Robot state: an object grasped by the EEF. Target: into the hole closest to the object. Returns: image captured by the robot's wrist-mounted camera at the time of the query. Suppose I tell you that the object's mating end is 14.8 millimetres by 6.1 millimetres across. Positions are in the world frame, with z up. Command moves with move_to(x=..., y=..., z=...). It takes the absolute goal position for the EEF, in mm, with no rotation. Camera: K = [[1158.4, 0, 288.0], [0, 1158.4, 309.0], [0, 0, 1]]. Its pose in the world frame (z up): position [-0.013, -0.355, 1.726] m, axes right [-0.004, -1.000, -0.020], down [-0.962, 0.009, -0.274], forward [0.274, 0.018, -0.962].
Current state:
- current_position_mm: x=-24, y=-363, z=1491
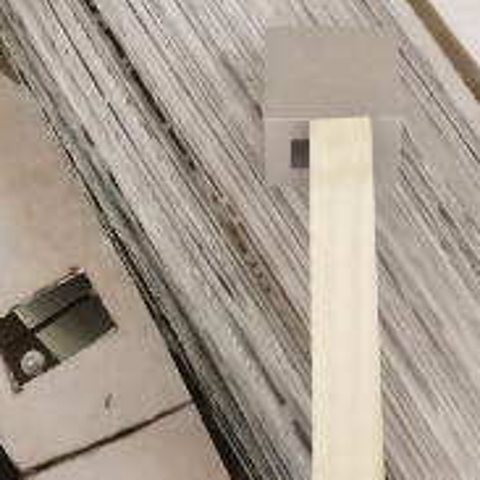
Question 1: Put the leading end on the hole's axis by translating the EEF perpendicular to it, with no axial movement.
move_to(x=-29, y=-360, z=1480)

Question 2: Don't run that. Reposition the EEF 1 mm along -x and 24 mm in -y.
move_to(x=-25, y=-387, z=1491)
